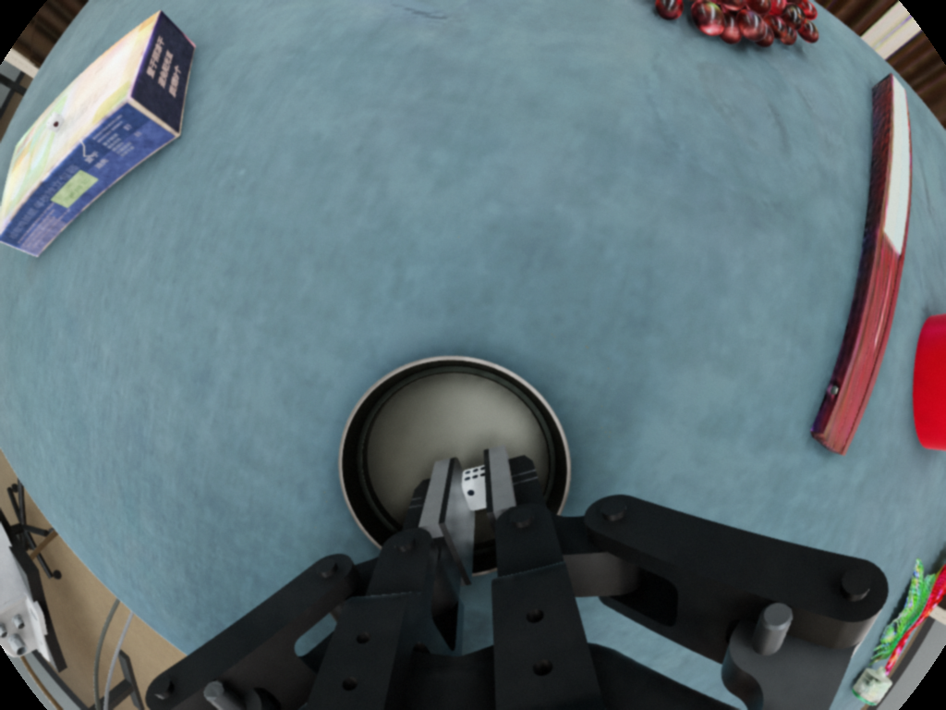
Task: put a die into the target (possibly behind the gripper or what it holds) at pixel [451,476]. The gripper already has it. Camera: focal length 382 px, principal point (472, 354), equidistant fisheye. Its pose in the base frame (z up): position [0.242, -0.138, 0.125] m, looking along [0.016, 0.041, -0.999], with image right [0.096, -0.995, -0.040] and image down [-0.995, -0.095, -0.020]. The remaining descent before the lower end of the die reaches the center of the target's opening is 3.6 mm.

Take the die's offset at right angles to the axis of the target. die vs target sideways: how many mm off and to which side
9.8 mm, right
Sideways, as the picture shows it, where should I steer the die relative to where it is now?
Further left
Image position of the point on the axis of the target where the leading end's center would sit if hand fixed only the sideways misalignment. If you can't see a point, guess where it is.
(450, 479)
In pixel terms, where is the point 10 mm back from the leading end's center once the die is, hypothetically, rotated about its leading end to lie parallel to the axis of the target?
(479, 488)
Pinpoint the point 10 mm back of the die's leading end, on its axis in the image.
(480, 495)
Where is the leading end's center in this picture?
(480, 478)
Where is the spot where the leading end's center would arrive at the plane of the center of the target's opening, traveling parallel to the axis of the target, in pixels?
(480, 475)
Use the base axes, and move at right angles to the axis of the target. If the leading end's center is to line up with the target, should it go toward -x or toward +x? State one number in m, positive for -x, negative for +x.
+0.0013
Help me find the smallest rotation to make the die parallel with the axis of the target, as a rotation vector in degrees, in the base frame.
[-2, 14, 0]
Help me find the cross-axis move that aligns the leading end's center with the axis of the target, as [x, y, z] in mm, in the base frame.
[-1.3, 10.0, 0.0]
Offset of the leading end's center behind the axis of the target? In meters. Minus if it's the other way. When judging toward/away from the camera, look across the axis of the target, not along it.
-0.0022
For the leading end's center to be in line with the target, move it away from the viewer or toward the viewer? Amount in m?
Away, 0.0022 m
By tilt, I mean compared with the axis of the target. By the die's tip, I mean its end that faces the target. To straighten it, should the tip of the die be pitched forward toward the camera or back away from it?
The tip should be pitched back away from the camera.
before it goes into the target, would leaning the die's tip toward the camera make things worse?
yes
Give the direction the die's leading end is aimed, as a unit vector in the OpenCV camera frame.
[0.02, -0.22, 0.98]
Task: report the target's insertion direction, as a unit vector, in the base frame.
[0.00, 0.00, -1.00]
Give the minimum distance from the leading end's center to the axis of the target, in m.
0.0101 m
